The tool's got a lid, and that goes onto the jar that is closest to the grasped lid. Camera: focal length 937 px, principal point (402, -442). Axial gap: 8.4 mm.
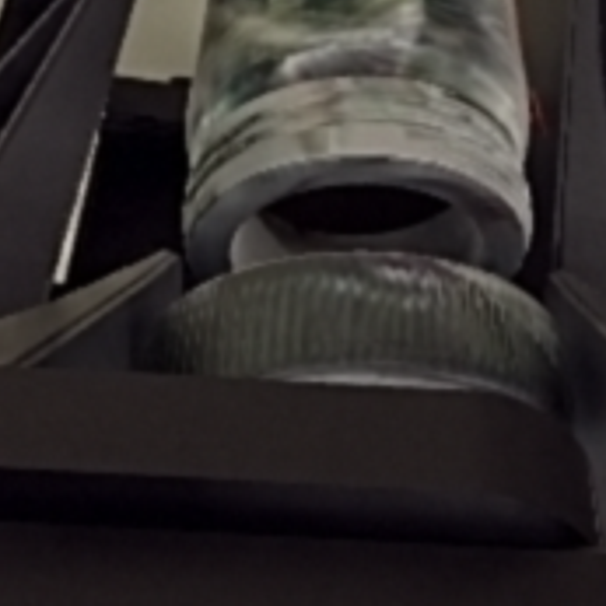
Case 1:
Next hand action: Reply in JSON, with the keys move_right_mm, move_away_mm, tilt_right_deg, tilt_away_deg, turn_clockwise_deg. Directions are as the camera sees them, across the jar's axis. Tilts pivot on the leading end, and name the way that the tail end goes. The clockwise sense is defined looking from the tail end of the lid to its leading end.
{"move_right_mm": 0.1, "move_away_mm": -6.0, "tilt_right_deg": 1, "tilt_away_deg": -1, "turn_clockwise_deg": 0}

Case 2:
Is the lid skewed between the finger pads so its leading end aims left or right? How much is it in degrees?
Can't tell exactly from this view: somewhere between 17.0° left and 23.0° right. A closer look or another angle would help.

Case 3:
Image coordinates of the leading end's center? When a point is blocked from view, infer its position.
(355, 355)

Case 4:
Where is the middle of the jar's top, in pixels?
(357, 255)

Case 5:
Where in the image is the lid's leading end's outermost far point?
(354, 442)

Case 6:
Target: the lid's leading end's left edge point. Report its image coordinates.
(144, 358)

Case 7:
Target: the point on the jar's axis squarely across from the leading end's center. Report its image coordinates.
(356, 332)

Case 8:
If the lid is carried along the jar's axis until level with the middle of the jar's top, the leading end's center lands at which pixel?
(356, 279)

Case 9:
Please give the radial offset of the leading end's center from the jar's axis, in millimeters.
6.0 mm
